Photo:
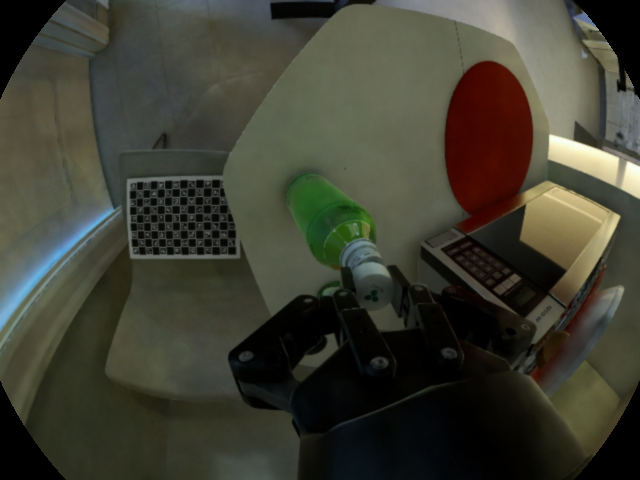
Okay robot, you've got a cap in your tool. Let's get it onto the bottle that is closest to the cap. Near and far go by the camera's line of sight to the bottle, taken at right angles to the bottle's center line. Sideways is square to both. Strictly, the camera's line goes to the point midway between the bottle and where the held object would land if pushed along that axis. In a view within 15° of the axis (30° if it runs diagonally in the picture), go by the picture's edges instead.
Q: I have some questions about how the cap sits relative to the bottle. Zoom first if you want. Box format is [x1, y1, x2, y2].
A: [310, 230, 410, 330]
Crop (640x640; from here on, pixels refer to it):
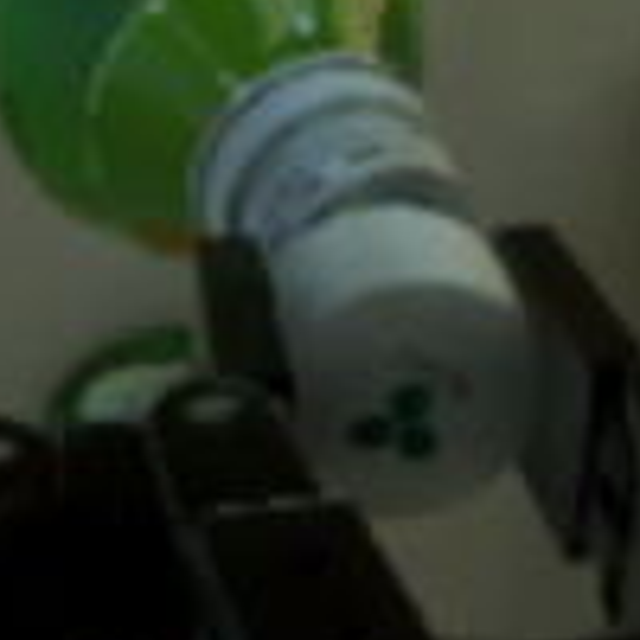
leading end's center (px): (379, 324)
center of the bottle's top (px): (383, 258)
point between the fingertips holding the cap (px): (372, 311)
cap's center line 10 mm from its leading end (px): (394, 371)
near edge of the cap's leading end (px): (309, 225)
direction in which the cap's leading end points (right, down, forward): [0.02, -0.34, 0.94]
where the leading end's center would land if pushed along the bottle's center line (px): (344, 278)
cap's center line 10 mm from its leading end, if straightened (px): (419, 378)
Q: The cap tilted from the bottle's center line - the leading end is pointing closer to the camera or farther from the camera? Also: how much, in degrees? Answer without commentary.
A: 16.5° farther
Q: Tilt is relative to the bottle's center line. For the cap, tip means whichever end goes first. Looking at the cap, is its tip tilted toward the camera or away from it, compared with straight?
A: away
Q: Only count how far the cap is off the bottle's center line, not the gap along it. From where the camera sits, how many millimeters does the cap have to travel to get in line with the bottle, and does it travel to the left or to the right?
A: 5 mm, to the right
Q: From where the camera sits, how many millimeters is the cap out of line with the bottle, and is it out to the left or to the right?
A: 5 mm, to the left
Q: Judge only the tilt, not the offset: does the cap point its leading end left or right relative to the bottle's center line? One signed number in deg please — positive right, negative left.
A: 9.3
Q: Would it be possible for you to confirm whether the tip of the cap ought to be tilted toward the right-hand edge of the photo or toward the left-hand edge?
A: It ought to be tilted toward the left-hand edge.
